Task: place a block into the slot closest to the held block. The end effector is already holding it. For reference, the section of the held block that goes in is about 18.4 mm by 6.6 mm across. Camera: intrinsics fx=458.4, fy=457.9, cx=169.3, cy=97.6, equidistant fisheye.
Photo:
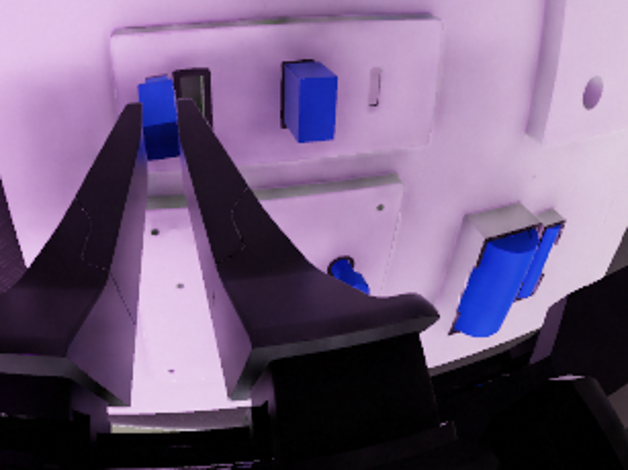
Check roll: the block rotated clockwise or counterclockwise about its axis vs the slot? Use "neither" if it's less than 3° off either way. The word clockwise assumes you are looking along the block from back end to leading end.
counterclockwise

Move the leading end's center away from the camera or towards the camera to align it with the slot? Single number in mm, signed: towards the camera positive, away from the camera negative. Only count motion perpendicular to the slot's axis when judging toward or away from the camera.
-5.6

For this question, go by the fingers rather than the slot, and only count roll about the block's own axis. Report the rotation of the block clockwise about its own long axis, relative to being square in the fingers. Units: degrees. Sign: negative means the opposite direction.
-5.6

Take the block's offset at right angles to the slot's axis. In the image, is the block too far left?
Yes

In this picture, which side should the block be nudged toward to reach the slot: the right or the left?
It should be nudged toward the right.
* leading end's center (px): (161, 104)
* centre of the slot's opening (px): (193, 104)
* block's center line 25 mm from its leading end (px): (162, 140)
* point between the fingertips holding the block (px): (156, 114)
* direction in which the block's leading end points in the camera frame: [-0.02, -0.35, 0.94]
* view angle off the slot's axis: 21.4°
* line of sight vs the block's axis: 21.0°
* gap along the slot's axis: 11.5 mm
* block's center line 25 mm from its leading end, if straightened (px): (162, 139)
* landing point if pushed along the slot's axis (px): (161, 91)
